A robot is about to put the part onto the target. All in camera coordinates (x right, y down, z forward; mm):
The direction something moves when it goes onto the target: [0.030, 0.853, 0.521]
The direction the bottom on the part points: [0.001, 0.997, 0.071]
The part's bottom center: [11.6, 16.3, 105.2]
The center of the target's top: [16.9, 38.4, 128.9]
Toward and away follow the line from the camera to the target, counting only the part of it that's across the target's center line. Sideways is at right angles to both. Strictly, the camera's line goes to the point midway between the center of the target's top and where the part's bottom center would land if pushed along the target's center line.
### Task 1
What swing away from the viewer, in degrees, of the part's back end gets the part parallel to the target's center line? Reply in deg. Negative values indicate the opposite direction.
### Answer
-27
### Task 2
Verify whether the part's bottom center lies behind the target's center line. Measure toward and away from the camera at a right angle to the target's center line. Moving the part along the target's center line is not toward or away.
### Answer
no
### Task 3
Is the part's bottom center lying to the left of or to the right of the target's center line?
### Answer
left
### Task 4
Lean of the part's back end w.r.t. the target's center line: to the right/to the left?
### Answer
left
